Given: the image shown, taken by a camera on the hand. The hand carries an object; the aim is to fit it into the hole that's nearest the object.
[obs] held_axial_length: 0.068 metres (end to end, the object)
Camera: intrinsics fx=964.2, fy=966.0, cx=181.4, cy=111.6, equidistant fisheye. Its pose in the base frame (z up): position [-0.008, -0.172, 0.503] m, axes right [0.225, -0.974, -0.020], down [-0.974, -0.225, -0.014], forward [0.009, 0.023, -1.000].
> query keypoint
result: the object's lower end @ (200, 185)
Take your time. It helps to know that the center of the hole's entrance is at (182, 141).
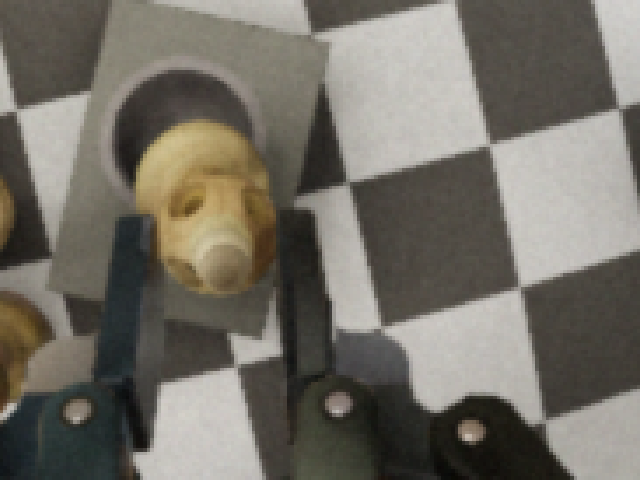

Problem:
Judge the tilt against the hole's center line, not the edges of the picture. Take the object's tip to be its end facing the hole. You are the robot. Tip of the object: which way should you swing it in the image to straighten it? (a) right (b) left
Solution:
a
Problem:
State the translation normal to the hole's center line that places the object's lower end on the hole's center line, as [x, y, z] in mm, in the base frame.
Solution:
[8.4, 6.0, 0.0]
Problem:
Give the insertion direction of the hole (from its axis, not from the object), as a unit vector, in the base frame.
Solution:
[0.00, 0.00, -1.00]
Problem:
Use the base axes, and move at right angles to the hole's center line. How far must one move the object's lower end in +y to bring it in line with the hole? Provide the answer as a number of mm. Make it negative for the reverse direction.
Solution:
6.0
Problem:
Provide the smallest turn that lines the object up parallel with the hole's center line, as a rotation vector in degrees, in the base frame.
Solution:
[-6, 6, 0]
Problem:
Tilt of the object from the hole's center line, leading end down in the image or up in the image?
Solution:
Up
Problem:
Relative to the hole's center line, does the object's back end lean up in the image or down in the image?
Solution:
Down
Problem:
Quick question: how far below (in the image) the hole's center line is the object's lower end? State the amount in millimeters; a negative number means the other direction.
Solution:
9.5
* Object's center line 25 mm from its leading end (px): (209, 211)
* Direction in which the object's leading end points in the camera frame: [-0.05, -0.12, 0.99]
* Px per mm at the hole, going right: 4.5
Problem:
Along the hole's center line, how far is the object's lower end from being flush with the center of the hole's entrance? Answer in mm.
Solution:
Can't tell exactly when looking along the axis: about 1 to 23 mm. A look from the side would help.
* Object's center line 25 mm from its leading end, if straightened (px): (200, 194)
